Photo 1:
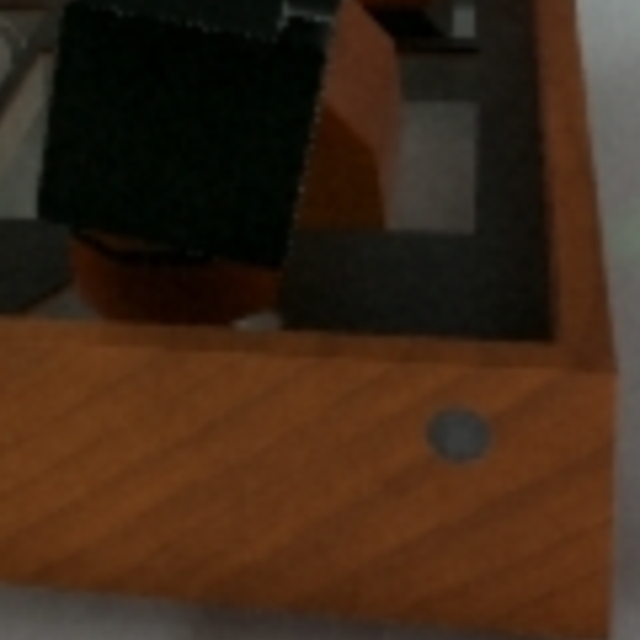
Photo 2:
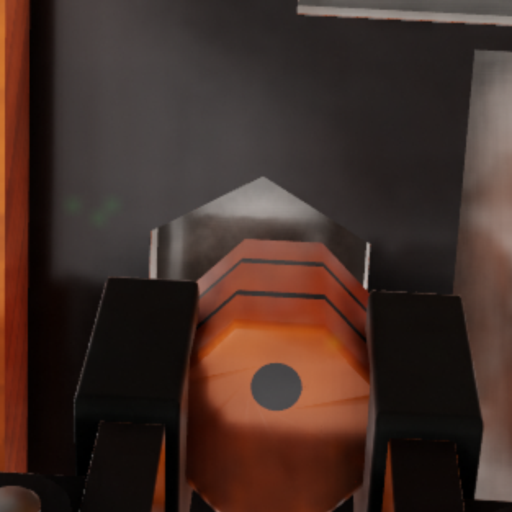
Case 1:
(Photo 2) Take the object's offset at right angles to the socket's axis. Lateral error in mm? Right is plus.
2.0 mm
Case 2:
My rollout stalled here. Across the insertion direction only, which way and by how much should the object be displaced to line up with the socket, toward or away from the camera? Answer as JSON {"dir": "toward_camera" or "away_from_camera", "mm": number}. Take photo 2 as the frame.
{"dir": "toward_camera", "mm": 1.9}
